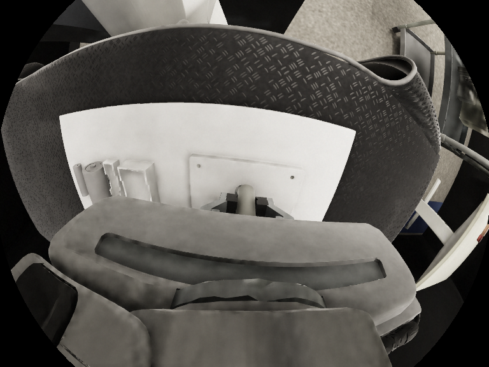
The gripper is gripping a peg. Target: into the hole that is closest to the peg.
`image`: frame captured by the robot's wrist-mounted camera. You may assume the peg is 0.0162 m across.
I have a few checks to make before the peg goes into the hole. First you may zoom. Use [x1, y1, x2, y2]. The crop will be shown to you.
[220, 140, 320, 240]
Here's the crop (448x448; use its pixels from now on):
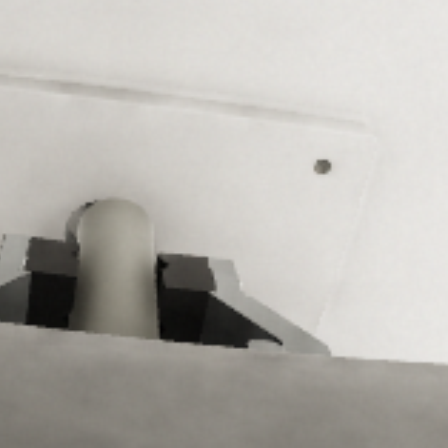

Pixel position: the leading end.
(115, 229)

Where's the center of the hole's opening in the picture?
(103, 234)

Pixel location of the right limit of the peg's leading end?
(152, 231)

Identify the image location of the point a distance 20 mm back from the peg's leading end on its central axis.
(114, 282)

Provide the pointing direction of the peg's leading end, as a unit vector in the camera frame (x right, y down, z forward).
[0.02, -0.48, 0.87]

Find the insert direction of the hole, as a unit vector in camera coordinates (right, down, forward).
[0.04, -0.50, 0.87]

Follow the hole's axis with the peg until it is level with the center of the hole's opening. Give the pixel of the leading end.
(116, 222)

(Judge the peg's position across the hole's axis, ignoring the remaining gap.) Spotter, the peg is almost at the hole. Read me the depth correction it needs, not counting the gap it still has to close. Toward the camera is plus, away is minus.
-3 mm

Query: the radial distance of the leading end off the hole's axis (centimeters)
0.4 cm
